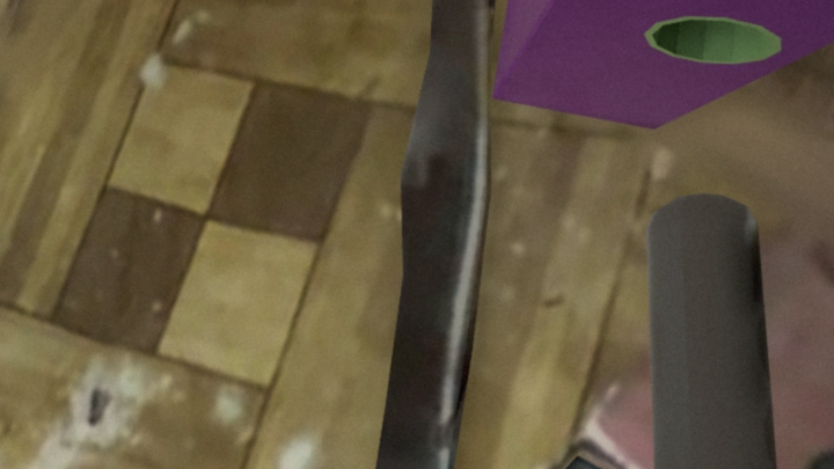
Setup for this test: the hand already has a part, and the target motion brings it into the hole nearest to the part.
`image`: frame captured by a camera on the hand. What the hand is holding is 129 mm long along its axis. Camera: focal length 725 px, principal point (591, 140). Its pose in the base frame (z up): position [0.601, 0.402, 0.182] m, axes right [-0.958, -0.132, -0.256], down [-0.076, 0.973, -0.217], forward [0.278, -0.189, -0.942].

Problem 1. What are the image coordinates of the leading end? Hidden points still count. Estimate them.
(701, 195)
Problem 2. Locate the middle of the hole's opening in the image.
(712, 42)
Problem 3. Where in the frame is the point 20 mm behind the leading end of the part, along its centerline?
(706, 309)
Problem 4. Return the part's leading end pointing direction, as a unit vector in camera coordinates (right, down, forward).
[0.00, -0.96, 0.29]
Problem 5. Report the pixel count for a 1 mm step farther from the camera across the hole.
2.0
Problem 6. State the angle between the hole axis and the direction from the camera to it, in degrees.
70.5
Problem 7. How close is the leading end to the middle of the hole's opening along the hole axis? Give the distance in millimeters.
25 mm
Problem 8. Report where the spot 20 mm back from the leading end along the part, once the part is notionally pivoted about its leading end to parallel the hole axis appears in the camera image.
(689, 308)
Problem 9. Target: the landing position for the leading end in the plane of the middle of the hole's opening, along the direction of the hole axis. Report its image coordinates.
(714, 63)
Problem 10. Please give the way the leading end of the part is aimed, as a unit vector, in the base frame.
[0.16, -0.99, -0.07]
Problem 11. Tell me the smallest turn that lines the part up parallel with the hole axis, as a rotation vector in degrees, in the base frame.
[-4, 0, -9]
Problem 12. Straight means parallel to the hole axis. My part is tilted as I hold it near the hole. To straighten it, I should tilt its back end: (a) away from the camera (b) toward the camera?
a
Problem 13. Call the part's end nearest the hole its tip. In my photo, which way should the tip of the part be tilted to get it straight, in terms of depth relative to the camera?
Toward the camera
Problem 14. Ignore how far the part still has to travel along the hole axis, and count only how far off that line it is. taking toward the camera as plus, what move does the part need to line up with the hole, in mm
+11 mm
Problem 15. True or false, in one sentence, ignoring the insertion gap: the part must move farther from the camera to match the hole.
False, it must not move farther from the camera.
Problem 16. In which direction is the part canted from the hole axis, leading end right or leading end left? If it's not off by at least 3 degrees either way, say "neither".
left
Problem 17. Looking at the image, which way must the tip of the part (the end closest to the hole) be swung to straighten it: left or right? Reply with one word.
right
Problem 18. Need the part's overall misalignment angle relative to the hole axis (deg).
9.8
